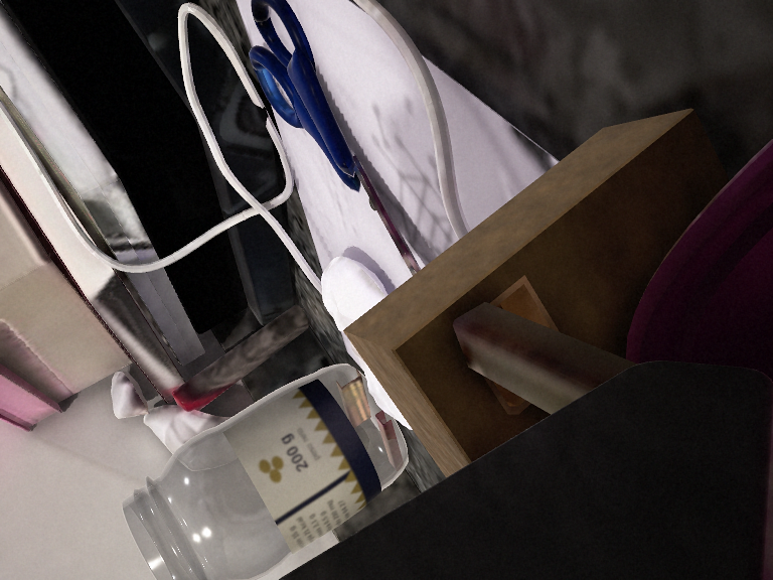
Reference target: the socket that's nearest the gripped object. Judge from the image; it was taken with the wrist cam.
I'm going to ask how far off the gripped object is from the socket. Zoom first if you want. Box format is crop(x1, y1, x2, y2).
crop(310, 120, 630, 440)
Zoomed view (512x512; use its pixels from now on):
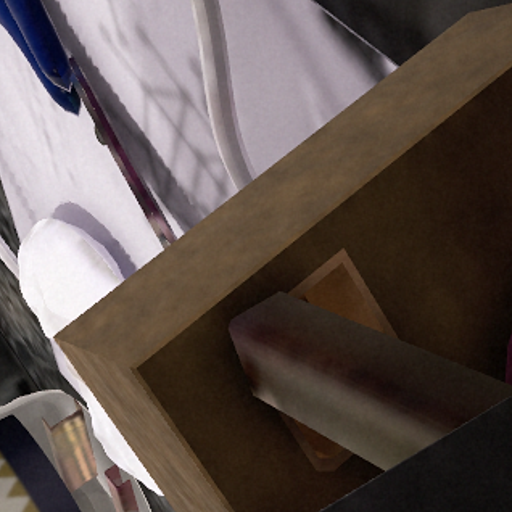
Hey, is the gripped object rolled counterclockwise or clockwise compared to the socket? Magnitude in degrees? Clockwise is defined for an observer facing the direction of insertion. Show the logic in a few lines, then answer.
Across its leading end, its midline runs from (240, 362) to (293, 330)
Matched to the socket, that would run from (242, 366) to (292, 326)
So it's rolled about 9° clockwise
=> Clockwise, 9°
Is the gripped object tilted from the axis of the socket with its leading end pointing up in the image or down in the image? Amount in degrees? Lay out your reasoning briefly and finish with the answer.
Leading end at (267, 346)
20 mm back along its center line: (439, 431)
If it were straight, that would be at (422, 387)
The difference has a component of 37.4 px down in the image
At about 16.61 px/mm, that's 37.4 / 16.61 = 2.3 mm
Its back end leans asin(2.3 / 20) = 7° that way, so its leading end points up in the image
=> Up, 7°
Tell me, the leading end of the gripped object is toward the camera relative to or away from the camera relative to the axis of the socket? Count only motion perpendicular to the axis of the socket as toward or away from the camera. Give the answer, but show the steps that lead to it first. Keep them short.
Leading end at (267, 346), socket at (333, 364)
Gap along the axis ≈ 1.3 mm
Pushed straight in, it lands at (259, 344)
Its miss has a component of 76.3 px toward the camera
Scale that way ≈ 11.31 px/mm
Offset = 76.3 / 11.31 = 6.7 mm
=> Toward
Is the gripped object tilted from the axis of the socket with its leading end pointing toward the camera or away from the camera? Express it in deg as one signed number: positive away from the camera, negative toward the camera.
-6
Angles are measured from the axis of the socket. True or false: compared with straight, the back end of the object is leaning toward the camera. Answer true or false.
false
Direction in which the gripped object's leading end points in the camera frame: [-0.41, -0.20, 0.89]
